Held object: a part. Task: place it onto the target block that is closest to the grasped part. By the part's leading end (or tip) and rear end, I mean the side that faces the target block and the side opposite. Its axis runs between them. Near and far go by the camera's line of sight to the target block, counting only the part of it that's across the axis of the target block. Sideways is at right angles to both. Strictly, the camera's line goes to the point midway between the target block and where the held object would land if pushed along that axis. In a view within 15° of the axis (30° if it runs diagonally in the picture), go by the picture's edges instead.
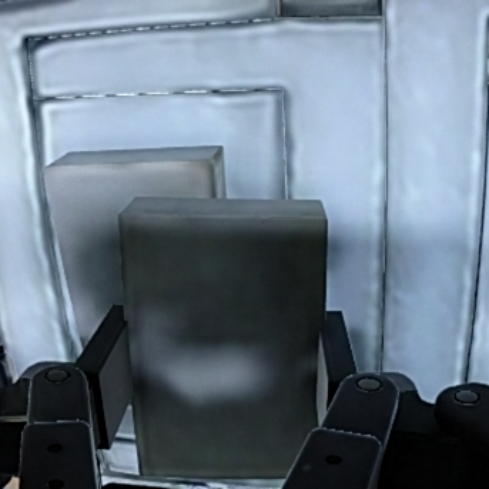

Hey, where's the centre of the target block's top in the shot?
[140, 293]
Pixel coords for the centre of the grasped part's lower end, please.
[229, 333]
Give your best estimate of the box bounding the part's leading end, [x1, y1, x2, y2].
[132, 195, 324, 444]
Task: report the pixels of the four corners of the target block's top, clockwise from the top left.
[42, 162], [212, 159], [234, 406], [86, 394]
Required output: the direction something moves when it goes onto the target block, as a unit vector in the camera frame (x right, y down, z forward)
[0.13, -0.24, 0.96]
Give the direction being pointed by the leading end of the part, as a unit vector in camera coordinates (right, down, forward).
[0.03, -0.15, 0.99]
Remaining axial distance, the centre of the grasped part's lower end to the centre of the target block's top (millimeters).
12 mm
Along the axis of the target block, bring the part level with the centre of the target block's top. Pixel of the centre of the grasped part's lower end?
[236, 312]
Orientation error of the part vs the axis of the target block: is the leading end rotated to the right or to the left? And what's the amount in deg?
left, 3 degrees
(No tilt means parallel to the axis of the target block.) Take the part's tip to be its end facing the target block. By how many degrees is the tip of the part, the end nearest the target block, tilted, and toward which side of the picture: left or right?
3° to the left
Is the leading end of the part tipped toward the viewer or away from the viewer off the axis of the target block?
away
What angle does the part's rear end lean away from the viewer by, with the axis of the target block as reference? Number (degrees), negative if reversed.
-7
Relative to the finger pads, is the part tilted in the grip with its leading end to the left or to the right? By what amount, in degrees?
0 degrees
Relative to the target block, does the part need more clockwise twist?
No.
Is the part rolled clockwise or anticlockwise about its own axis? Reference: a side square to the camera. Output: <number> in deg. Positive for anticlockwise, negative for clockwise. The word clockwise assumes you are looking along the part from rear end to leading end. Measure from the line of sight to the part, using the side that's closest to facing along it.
9
